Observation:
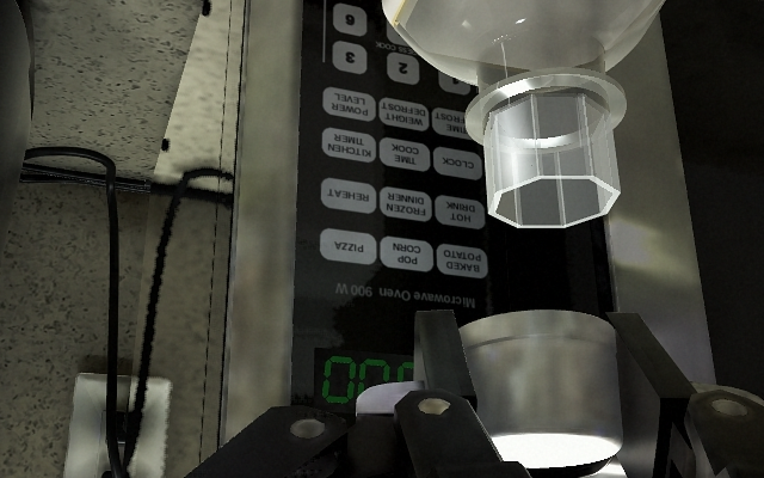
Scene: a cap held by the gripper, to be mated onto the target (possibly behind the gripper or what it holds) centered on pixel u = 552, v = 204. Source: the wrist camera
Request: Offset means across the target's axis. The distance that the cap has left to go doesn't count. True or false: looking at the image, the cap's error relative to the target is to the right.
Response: False
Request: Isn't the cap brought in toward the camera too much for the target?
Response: No
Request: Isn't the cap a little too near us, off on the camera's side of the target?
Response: No
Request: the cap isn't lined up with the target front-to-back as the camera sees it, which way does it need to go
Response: forward, toward the camera
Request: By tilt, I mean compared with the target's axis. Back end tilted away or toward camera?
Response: toward
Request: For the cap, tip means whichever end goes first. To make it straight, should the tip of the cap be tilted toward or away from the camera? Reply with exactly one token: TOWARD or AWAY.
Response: TOWARD
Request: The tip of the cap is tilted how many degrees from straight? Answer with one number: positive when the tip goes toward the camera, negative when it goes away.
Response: -4°
